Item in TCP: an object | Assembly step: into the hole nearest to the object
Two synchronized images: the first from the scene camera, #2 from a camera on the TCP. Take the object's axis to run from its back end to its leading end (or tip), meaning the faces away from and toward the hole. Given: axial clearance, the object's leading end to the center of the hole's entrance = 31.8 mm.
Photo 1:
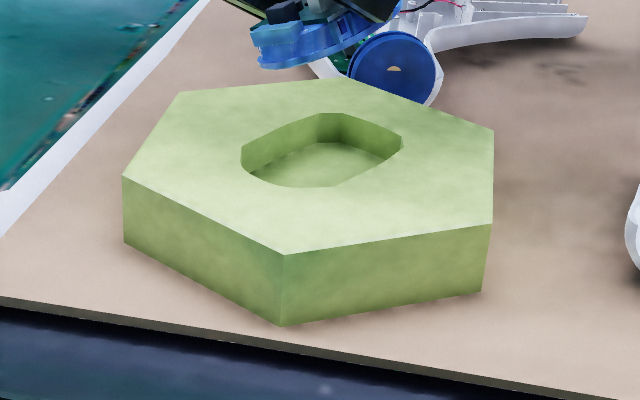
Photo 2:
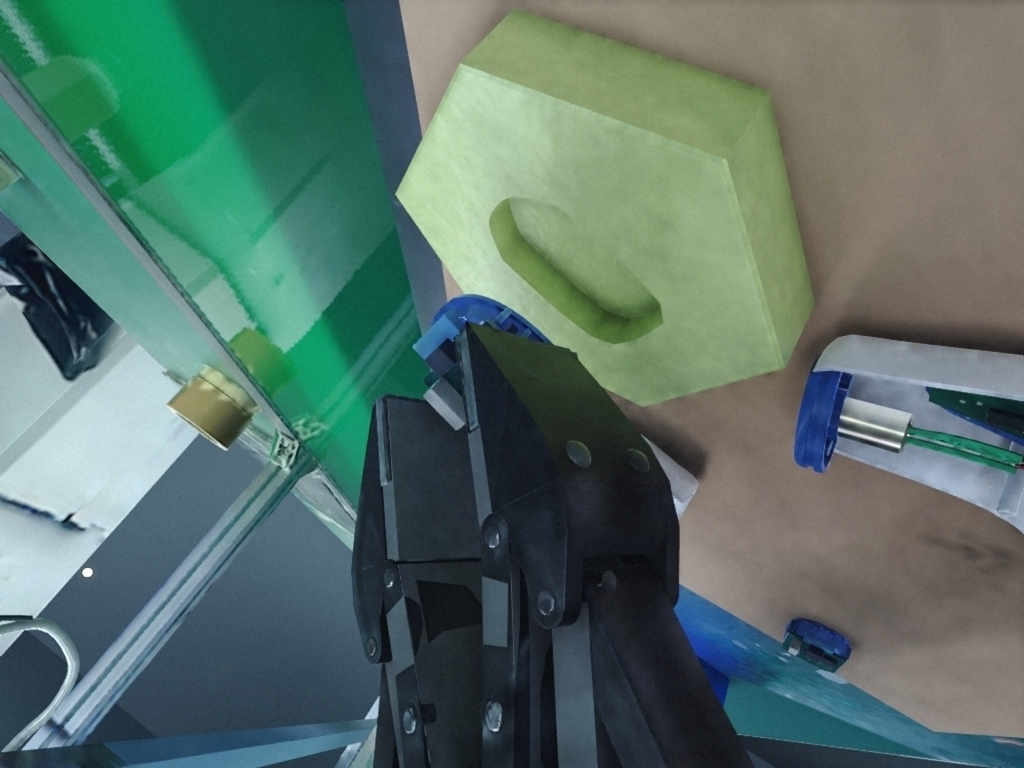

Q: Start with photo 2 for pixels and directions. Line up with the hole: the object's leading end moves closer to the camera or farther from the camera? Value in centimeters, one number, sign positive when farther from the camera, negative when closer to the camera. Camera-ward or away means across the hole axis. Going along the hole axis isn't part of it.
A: 0.00

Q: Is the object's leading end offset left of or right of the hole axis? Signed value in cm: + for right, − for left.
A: 0.31

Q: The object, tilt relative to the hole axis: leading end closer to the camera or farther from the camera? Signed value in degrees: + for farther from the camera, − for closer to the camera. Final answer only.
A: 23

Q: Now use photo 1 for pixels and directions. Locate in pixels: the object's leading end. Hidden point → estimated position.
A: (332, 41)

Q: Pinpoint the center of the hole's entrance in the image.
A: (320, 149)

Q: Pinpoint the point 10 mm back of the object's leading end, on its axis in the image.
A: (321, 6)

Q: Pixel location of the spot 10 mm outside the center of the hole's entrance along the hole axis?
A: (322, 117)

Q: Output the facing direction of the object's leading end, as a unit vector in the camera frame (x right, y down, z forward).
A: [0.31, 0.88, 0.36]

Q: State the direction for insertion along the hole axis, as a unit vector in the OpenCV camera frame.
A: [-0.06, 0.87, 0.49]

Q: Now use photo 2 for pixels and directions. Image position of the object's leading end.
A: (517, 373)

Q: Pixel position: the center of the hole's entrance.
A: (570, 274)

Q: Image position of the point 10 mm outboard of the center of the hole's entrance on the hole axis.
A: (551, 301)

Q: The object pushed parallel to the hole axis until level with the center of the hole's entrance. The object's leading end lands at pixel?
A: (580, 281)

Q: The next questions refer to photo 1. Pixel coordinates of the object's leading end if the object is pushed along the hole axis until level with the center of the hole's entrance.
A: (325, 145)

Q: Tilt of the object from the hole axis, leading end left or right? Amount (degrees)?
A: 22° right
